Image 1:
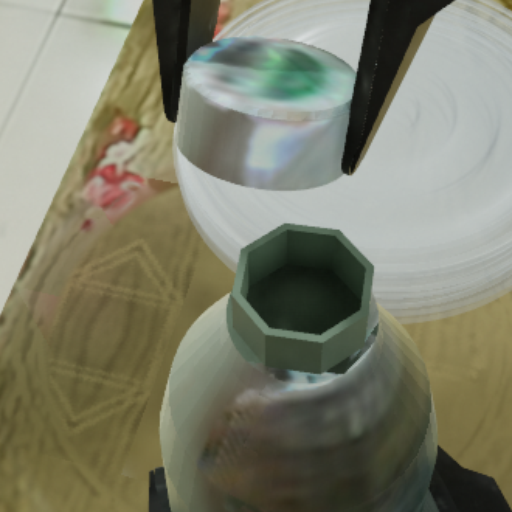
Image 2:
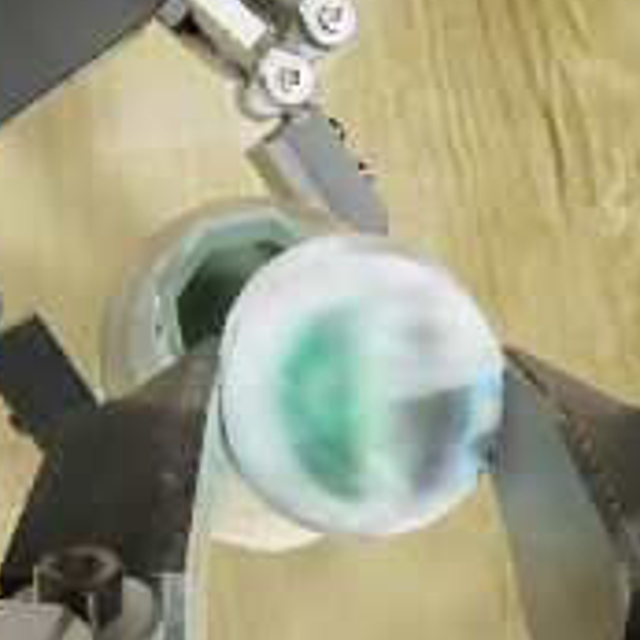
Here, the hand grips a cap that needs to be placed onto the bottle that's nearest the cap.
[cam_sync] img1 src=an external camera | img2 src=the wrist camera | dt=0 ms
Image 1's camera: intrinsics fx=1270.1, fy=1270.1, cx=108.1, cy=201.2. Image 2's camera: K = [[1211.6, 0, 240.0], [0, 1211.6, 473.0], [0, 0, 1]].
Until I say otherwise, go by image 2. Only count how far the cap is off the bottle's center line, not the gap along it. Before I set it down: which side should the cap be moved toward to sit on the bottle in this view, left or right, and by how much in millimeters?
Left, 11.5 millimeters

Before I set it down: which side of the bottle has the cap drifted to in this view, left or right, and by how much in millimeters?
Right, 11.5 millimeters

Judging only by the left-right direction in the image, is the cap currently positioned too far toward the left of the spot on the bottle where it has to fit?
No

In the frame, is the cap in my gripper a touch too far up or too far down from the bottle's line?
down

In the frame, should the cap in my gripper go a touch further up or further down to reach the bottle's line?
up

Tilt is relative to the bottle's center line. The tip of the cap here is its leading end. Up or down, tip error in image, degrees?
Up 24°

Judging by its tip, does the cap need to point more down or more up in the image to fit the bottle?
down
